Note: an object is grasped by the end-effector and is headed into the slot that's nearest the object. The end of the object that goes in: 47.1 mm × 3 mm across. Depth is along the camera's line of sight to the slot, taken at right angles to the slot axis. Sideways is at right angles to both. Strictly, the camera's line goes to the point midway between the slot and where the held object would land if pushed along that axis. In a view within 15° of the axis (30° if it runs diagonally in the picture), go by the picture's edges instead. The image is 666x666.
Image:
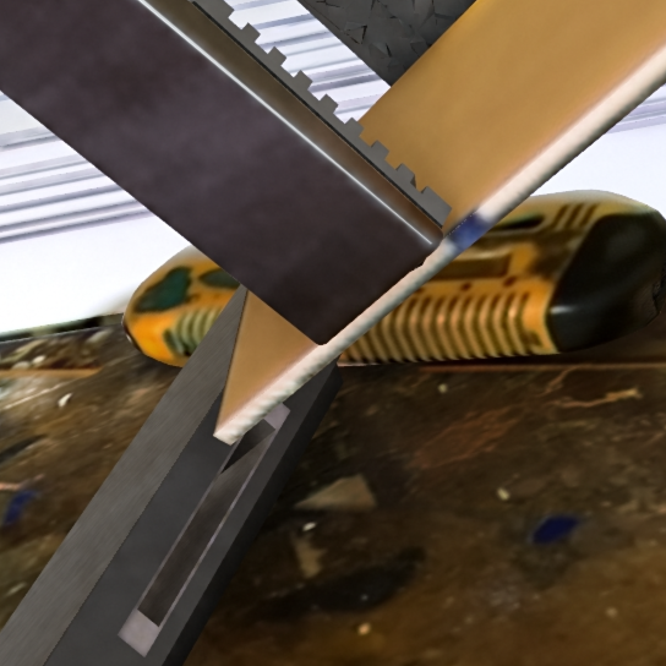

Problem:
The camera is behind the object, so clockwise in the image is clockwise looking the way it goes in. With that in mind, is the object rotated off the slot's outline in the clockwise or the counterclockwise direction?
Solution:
It's rotated off in the counterclockwise direction.
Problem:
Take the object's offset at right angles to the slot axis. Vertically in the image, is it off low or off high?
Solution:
High
